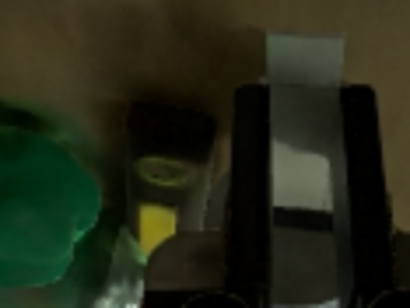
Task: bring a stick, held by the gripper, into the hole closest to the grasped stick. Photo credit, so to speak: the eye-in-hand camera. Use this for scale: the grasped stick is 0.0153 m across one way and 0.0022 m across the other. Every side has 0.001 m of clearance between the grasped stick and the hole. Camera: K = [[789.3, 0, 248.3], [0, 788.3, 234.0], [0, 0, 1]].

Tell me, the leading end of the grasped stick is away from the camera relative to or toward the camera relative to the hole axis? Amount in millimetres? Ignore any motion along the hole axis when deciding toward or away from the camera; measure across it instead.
Away, 1.9 mm
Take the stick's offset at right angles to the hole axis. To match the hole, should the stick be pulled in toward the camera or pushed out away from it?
Pulled in
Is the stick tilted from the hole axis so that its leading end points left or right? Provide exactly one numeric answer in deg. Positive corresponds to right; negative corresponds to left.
-1
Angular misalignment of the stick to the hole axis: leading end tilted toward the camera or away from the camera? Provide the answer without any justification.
Away
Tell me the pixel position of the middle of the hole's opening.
(297, 220)
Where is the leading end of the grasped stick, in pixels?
(297, 204)
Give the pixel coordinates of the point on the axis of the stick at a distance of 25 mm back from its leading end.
(300, 142)
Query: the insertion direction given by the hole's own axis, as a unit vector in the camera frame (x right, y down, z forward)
[0.04, 0.46, 0.89]
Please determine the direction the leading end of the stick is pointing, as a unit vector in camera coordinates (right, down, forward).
[0.03, 0.44, 0.90]
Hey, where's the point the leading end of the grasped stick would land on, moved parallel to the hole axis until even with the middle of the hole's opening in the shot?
(296, 212)
